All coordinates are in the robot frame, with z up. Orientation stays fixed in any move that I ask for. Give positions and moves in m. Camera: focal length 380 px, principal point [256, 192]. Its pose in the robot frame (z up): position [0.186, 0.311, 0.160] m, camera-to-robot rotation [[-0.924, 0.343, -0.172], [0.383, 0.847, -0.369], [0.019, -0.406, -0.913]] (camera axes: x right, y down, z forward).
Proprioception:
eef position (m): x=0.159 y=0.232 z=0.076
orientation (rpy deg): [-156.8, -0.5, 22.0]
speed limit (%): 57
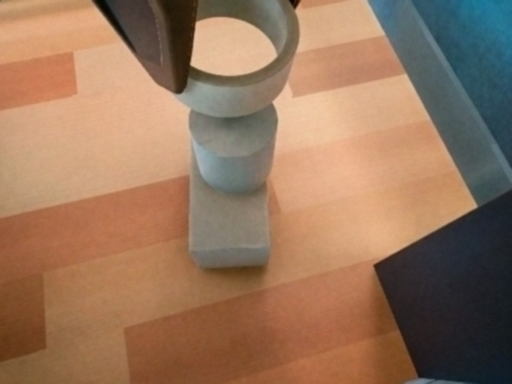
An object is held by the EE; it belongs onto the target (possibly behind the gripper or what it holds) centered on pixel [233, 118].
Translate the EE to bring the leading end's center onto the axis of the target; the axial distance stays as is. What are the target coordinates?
x=0.162 y=0.245 z=0.076
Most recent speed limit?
57%
